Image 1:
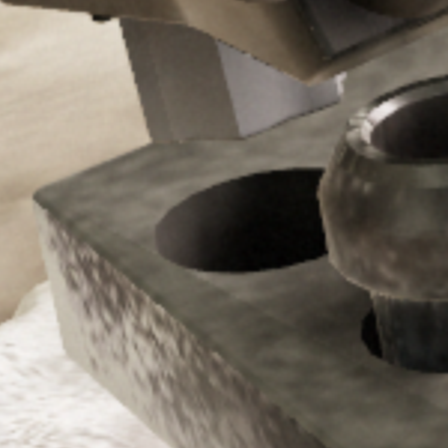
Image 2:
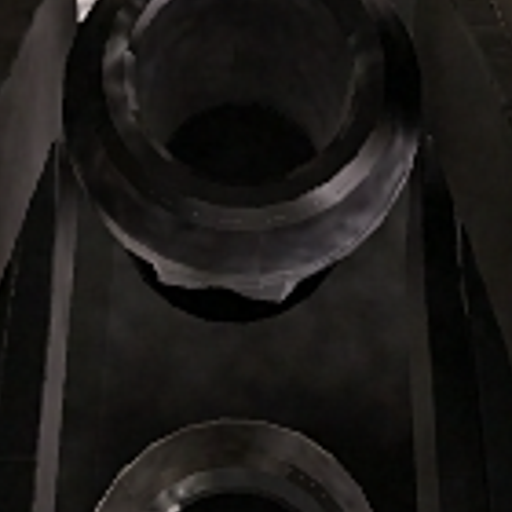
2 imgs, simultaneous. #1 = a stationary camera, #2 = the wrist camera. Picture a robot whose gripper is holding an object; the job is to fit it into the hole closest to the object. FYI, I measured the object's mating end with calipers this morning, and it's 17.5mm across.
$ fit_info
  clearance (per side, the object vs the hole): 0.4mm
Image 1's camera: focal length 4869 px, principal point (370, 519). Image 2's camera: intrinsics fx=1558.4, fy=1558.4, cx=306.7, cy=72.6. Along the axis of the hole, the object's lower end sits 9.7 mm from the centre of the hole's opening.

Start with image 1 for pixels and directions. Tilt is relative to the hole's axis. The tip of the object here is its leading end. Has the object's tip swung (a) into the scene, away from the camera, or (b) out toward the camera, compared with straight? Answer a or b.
b
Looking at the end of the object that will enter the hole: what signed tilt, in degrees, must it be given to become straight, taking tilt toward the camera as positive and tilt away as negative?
-7.0°
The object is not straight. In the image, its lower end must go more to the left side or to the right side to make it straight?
left
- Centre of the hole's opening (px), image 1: (268, 221)
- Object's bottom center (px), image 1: (250, 108)
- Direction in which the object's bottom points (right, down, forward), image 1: [0.23, 0.91, 0.35]
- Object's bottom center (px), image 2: (238, 193)
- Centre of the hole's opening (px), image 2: (234, 206)
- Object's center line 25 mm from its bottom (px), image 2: (243, 88)
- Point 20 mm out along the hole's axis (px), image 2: (236, 177)
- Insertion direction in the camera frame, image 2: [-0.05, 0.18, 0.98]
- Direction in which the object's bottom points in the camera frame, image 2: [-0.05, 0.32, 0.95]
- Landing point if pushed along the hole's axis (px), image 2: (237, 206)
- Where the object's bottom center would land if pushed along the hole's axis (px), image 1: (270, 220)
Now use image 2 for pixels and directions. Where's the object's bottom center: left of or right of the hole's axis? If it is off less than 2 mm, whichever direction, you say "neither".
neither
